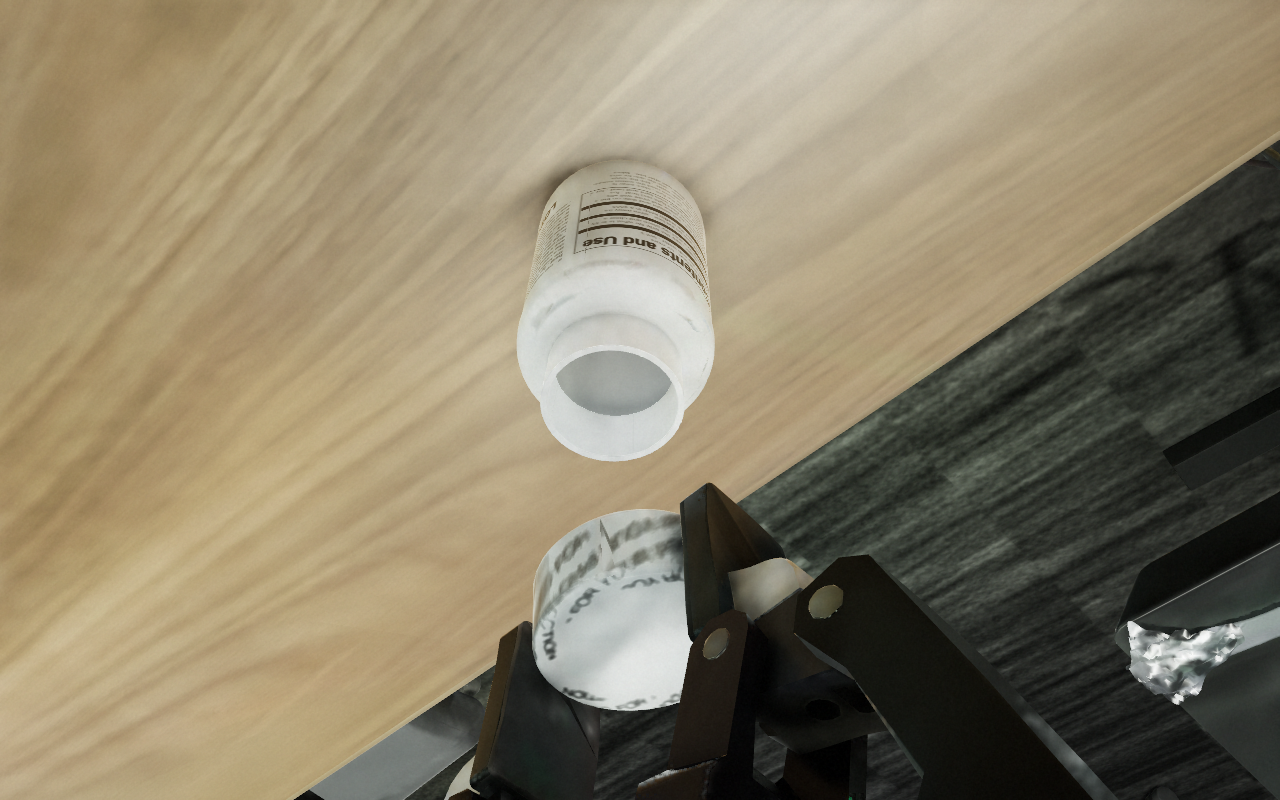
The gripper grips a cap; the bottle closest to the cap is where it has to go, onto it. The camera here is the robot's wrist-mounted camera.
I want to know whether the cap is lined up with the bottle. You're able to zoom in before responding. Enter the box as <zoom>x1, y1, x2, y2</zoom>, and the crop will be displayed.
<zoom>290, 230, 840, 780</zoom>
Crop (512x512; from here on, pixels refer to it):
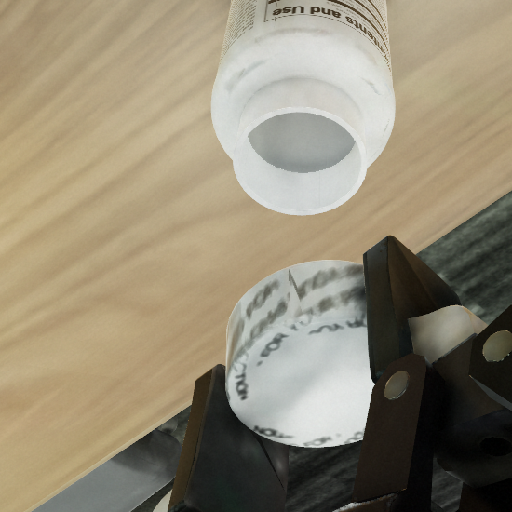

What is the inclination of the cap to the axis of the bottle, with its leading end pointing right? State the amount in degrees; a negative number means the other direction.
-6

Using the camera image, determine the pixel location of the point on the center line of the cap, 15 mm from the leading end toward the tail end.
(328, 380)

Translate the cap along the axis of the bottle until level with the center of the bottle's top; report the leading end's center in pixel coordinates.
(323, 214)

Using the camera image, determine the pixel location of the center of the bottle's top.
(300, 163)

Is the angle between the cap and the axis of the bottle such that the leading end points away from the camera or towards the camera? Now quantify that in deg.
0°

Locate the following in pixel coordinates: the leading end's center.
(321, 324)

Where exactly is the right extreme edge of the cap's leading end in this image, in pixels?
(413, 320)

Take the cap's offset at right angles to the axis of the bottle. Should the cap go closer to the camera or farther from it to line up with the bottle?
Closer

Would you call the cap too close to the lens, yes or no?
No

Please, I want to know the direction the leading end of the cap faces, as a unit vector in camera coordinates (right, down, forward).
[-0.10, -0.59, 0.80]
